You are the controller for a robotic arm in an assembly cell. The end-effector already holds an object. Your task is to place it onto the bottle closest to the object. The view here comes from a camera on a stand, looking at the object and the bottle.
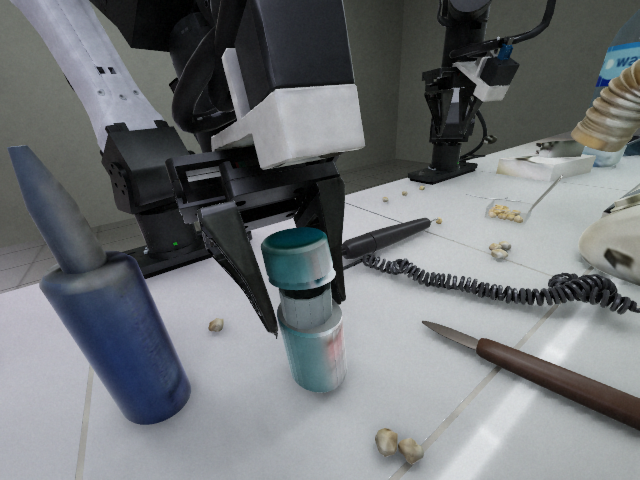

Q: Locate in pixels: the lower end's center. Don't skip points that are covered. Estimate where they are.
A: [301, 274]
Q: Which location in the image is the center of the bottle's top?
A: [304, 284]
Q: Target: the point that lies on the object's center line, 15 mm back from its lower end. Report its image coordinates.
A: [297, 251]
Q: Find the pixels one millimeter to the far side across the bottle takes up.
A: 1.0
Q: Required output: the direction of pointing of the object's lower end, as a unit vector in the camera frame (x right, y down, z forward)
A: [0.13, 0.95, 0.30]
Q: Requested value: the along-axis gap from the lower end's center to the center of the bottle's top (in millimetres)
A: 4.2
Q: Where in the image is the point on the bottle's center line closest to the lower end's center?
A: [304, 278]
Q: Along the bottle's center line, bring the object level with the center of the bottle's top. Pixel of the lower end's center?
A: [302, 280]
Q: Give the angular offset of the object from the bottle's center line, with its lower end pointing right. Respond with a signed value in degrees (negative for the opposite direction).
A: 2
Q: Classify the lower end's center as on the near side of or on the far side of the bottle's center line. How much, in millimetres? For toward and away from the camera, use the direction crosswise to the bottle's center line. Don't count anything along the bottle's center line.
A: 4.5 mm to the far side
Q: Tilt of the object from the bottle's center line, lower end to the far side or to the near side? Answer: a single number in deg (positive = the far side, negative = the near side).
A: -9
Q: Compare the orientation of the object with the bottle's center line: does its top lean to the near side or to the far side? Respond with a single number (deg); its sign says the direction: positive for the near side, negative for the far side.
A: -9
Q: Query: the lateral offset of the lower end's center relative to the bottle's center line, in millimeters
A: 4.7
